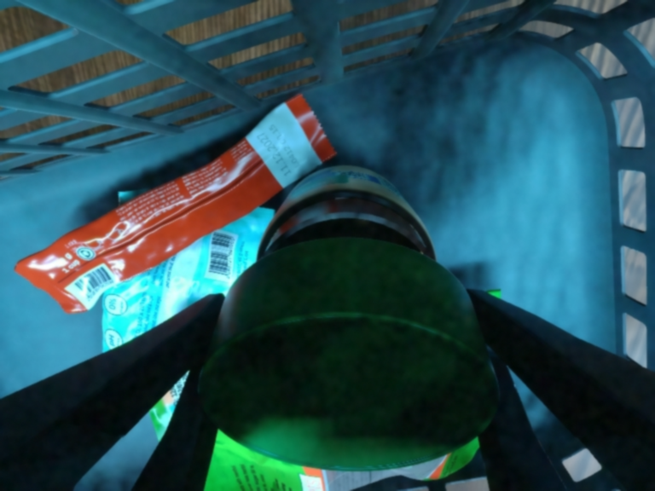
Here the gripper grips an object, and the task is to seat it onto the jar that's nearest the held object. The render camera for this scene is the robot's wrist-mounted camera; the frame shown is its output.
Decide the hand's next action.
Tilt the object's back end 19.3° toward the viewer, pivoting on its leading end. Move the object 0.6 mm toward the viewer. Then guide it straight on.

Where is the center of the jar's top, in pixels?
(346, 307)

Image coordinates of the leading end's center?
(345, 335)

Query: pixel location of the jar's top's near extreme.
(344, 211)

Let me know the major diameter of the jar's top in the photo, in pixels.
196

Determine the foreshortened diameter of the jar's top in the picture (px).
174

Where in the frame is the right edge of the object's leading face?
(472, 336)

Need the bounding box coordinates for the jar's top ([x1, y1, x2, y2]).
[250, 212, 446, 387]

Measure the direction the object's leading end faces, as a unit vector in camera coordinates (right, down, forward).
[0.04, -0.62, 0.78]

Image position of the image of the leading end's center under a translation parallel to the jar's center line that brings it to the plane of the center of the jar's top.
(345, 309)

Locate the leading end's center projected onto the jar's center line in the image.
(347, 333)

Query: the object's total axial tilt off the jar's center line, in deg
19.4
